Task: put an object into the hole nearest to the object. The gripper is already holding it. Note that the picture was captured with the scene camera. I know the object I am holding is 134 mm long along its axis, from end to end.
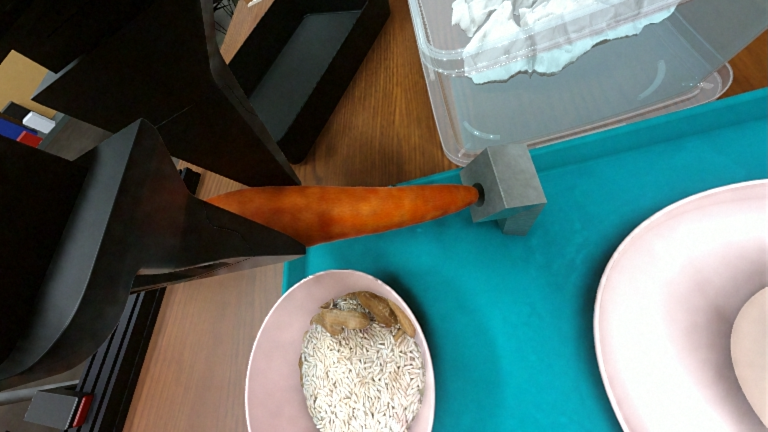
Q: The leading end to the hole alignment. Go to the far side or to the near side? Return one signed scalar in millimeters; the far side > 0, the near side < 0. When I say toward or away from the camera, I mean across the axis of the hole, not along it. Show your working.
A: Leading end at (477, 194), hole at (477, 195)
Gap along the axis ≈ 3.8 mm
Pushed straight in, it lands at (483, 193)
Its miss has a component of 6.3 px to the near side
Scale that way ≈ 1.15 px/mm
Offset = 6.3 / 1.15 = 5.5 mm
Answer: +5.5
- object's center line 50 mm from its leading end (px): (386, 205)
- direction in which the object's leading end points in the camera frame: [0.96, -0.13, 0.23]
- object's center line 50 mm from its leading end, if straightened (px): (386, 206)
